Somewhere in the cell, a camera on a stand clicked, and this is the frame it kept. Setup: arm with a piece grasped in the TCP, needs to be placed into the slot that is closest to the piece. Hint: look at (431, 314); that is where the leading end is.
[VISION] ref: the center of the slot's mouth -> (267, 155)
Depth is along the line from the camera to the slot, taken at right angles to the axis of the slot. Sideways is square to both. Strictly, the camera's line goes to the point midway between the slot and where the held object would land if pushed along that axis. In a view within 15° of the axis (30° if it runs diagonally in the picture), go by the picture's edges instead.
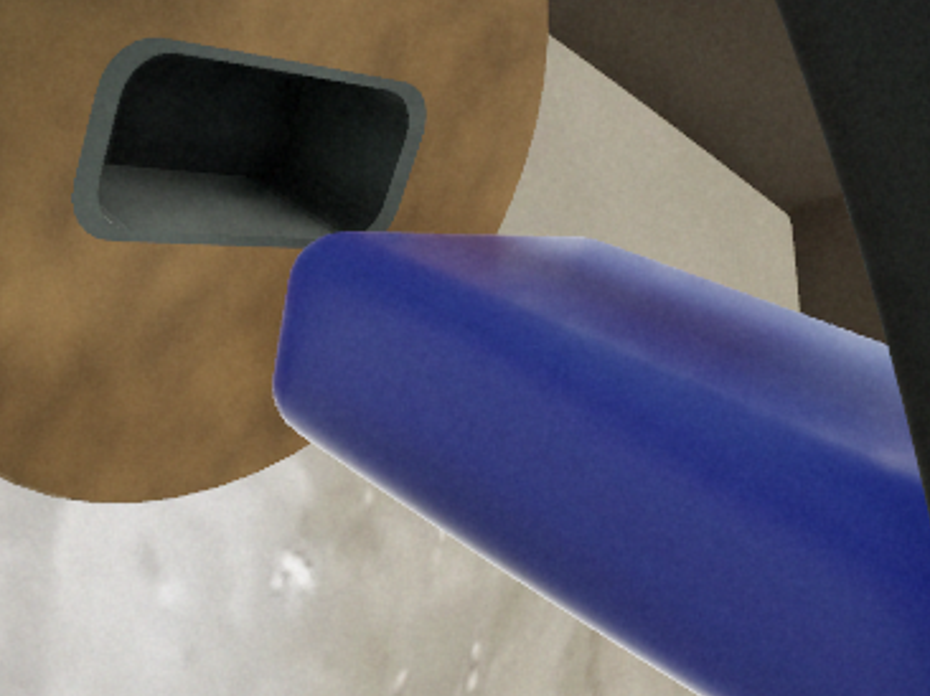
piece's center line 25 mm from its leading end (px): (804, 494)
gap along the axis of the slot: 17 mm
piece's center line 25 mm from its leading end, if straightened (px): (793, 557)

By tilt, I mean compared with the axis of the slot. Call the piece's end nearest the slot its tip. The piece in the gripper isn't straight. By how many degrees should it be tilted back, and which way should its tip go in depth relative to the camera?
8°, tip toward the camera

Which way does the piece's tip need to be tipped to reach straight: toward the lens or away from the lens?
Toward the lens, by 8°.

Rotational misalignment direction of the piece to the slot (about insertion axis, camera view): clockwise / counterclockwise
counterclockwise

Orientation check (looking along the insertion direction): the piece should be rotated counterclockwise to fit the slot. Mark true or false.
False

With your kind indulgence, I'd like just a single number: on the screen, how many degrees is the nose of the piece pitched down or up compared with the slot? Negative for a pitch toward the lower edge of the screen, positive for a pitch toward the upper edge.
-6°

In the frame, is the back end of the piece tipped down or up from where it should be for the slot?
up
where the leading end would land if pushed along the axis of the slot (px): (258, 198)

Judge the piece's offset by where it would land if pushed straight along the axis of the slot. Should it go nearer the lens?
Yes

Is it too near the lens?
No

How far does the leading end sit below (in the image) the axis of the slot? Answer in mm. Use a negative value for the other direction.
3

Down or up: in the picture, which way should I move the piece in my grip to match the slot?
up
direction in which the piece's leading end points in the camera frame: [-0.56, -0.24, 0.80]
